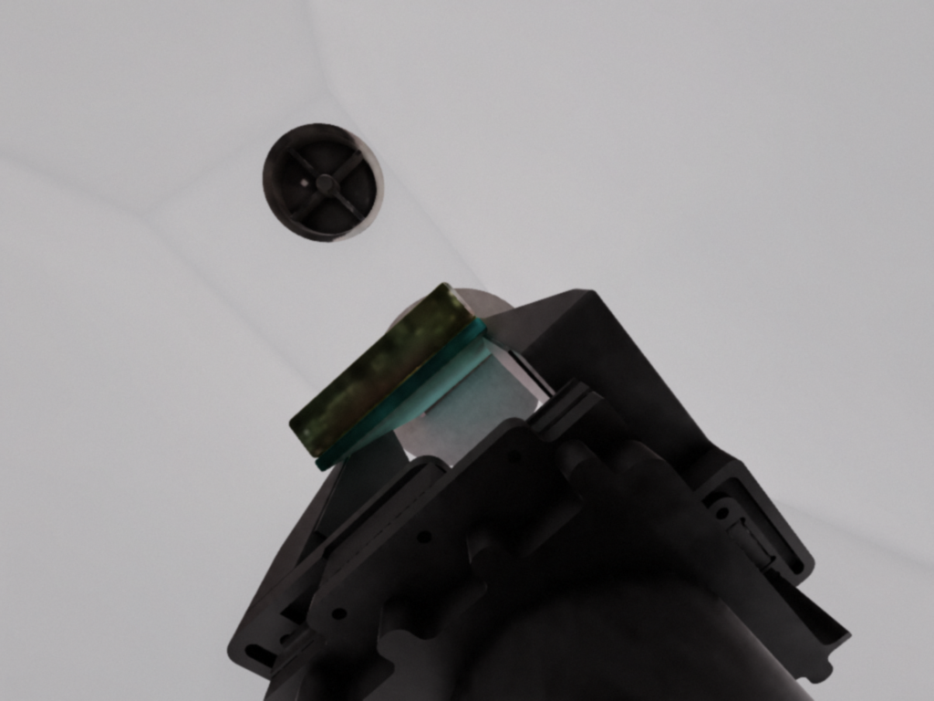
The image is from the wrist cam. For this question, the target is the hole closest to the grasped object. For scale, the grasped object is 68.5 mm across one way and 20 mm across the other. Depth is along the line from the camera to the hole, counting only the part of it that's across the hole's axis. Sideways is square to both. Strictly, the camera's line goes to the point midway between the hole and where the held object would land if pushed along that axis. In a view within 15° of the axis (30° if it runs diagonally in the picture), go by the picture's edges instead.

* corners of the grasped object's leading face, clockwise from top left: [401, 392], [478, 324], [498, 347], [420, 415]
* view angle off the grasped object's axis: 11°
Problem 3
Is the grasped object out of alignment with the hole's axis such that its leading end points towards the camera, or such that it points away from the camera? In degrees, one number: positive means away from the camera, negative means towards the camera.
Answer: 11
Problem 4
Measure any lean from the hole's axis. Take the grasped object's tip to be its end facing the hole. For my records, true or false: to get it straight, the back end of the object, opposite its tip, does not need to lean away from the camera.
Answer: False
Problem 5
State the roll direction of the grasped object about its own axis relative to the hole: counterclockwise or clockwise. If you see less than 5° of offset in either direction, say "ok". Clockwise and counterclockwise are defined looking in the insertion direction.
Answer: ok
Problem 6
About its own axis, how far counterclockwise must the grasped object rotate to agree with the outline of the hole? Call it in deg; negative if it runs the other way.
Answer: 1
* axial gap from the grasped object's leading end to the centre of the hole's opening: 4 mm
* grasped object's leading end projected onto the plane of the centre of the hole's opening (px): [450, 371]
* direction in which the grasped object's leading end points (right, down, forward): [0.13, 0.05, 0.99]
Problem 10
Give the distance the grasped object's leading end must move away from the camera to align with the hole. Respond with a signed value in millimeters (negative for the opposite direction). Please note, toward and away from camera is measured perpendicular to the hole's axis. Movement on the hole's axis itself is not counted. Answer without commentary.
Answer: 0
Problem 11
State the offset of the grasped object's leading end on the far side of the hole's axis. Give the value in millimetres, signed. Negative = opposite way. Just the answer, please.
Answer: 0
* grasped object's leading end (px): [449, 370]
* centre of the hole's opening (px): [451, 371]
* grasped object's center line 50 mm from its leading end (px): [430, 372]
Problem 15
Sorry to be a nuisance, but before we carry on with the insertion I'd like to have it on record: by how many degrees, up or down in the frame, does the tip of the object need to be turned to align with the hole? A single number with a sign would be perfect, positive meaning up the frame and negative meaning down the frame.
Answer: -6°
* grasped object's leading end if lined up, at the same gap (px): [449, 370]
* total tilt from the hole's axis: 13°
